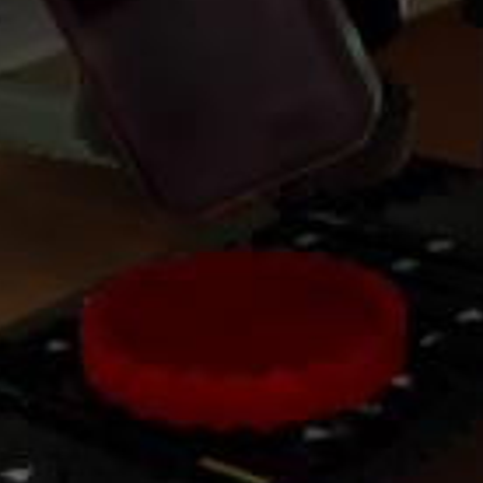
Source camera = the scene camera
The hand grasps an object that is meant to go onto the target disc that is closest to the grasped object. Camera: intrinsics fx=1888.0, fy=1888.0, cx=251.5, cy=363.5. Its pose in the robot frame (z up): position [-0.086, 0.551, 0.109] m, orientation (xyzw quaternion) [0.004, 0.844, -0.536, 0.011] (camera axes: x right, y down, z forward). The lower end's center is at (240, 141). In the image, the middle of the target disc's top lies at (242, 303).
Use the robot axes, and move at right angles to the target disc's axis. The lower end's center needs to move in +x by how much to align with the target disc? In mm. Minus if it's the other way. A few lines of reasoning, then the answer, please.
Move right ≈ -0.2 mm, along [-1.00, -0.02, 0.00]
Move away from the camera ≈ -0.3 mm, along [0.02, -1.00, 0.00]
x: -0.2 × -1.0 + -0.3 × 0.02 = 0.2 mm
Final answer: 0.2

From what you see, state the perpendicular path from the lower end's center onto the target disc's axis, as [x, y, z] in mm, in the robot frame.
[0.2, 0.3, 0.0]

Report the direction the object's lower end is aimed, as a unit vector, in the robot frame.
[0.12, -0.01, -0.99]

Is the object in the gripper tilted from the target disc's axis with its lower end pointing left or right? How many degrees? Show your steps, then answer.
Lower end at (240, 141)
10 mm back along its center line: (249, 41)
If it were straight, that would be at (237, 41)
The difference has a component of 12.5 px right
At about 10.48 px/mm, that's 12.5 / 10.48 = 1.2 mm
Its rear end leans asin(1.2 / 10) = 7° that way, so its lower end points left
Final answer: left, 7°

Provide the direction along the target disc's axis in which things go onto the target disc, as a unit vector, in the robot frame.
[0.00, 0.00, -1.00]

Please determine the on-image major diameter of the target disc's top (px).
325 px

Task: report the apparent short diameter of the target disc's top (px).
129 px

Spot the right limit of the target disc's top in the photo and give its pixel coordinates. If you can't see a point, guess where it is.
(406, 299)

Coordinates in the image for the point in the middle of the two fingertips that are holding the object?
(300, 118)

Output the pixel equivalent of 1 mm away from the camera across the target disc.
3.9

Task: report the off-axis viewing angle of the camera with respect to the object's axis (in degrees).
71°

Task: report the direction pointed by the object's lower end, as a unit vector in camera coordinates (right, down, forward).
[-0.10, 0.90, 0.43]

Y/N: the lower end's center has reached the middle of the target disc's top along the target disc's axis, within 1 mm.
no

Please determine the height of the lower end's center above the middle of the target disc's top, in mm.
17.2 mm

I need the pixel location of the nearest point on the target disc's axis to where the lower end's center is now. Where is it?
(237, 142)
